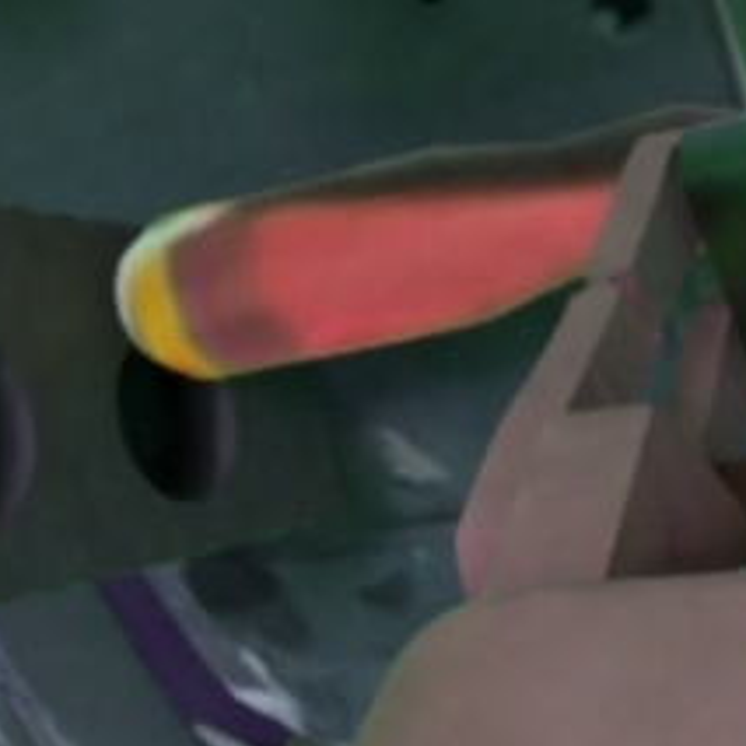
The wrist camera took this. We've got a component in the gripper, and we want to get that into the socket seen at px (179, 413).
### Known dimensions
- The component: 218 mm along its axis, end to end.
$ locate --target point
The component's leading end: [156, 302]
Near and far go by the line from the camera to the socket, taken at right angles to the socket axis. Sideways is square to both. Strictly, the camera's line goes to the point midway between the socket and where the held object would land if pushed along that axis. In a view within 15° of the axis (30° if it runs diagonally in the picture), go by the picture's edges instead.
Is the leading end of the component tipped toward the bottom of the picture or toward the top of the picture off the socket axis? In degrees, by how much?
down, 1°
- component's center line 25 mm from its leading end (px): [282, 279]
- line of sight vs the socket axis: 54°
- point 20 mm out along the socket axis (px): [280, 401]
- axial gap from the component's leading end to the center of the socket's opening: 1.0 mm
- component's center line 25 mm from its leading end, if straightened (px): [282, 282]
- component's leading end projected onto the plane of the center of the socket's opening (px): [151, 303]
